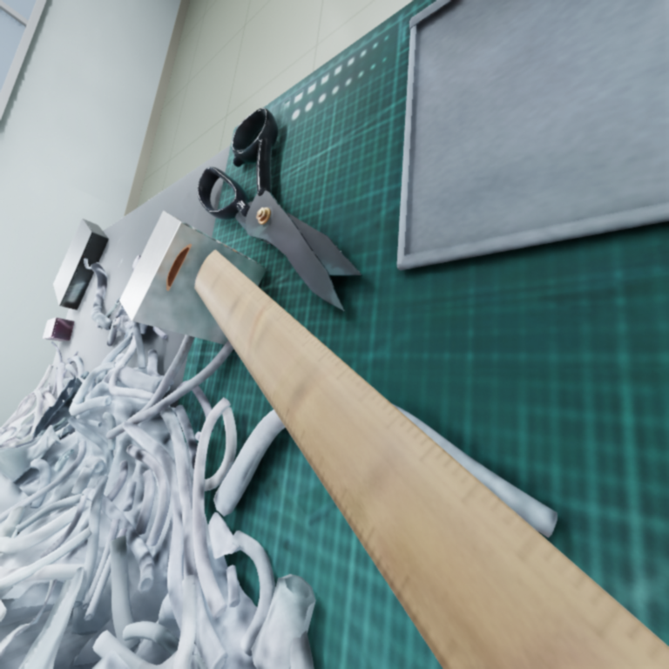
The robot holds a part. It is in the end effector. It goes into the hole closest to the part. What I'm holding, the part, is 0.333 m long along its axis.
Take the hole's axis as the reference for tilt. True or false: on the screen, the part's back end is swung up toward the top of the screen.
True

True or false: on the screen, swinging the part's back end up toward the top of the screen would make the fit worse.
True

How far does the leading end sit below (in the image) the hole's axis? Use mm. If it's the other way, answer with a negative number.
-1.6

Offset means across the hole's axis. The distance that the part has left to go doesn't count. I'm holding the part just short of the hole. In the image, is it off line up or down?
up

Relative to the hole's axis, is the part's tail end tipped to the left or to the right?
left

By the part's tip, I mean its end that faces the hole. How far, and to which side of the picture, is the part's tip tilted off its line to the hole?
8° to the right
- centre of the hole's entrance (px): (176, 266)
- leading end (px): (203, 268)
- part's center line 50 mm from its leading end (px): (226, 296)
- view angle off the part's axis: 19°
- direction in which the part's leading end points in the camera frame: [-0.53, -0.42, 0.74]
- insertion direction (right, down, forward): [-0.65, -0.44, 0.63]
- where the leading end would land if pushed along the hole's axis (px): (192, 259)
